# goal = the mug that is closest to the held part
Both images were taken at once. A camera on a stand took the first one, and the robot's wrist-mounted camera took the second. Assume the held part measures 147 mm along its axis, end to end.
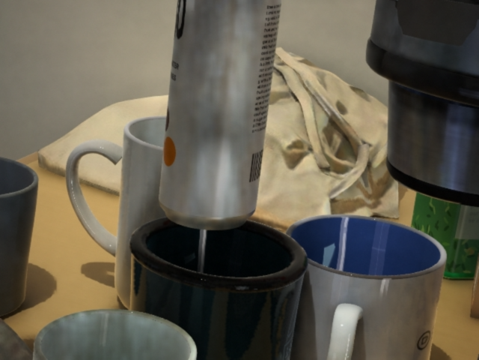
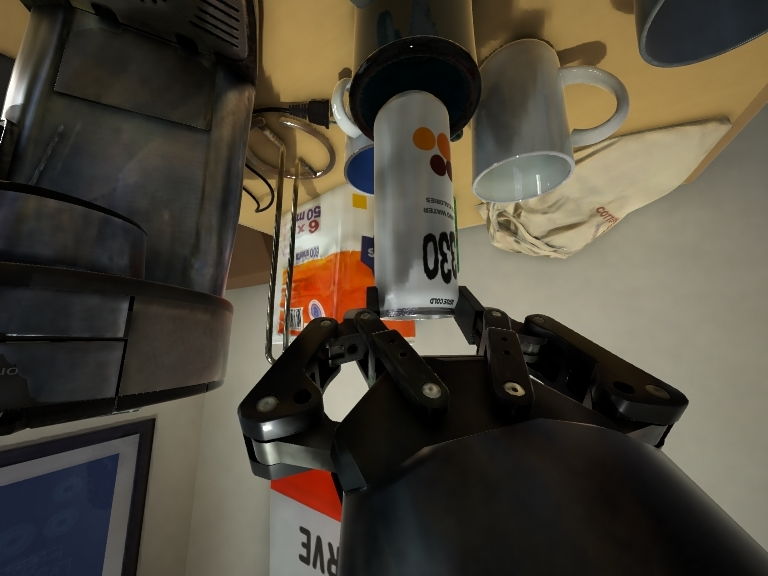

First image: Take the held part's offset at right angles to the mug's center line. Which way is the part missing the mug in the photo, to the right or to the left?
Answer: It's missing it to the left.
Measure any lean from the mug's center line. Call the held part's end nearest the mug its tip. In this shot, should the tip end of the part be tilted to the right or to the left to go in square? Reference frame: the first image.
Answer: It should be tilted to the left.
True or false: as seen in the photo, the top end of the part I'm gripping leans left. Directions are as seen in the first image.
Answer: True
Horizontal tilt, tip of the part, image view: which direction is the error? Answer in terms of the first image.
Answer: Right
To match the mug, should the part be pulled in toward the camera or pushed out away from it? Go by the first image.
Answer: Pushed out
